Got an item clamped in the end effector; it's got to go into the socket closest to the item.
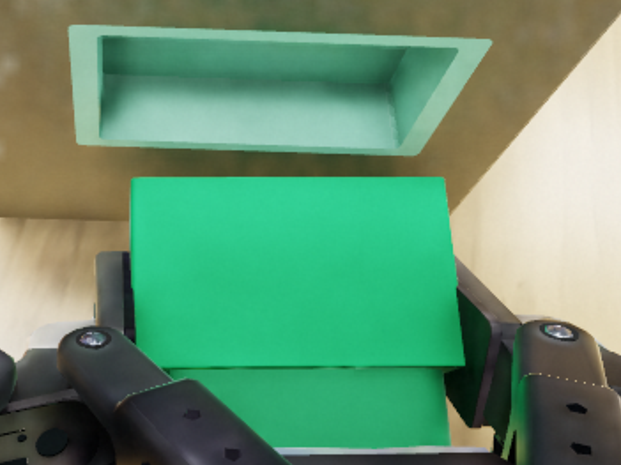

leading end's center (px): (273, 203)
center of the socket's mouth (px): (262, 97)
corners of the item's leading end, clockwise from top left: (130, 177), (445, 176), (392, 224), (129, 225)
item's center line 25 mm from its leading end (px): (280, 315)
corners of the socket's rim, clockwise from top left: (96, 35), (460, 47), (398, 149), (99, 139)
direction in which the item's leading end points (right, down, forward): [-0.01, -0.96, 0.28]
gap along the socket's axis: 9.1 mm
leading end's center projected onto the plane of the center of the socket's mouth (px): (271, 167)
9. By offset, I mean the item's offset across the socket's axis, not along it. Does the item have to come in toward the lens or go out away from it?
in
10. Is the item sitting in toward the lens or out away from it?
out
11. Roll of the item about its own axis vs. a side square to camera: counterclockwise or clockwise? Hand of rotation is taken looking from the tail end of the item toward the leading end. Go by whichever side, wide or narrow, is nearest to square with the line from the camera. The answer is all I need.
clockwise
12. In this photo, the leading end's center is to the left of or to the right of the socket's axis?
right
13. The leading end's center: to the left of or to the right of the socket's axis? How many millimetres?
0.8 mm right
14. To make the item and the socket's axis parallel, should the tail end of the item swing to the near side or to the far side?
near side
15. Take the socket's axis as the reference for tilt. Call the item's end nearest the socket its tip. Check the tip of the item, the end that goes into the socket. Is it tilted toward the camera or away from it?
Toward the camera
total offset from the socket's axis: 26.0 mm
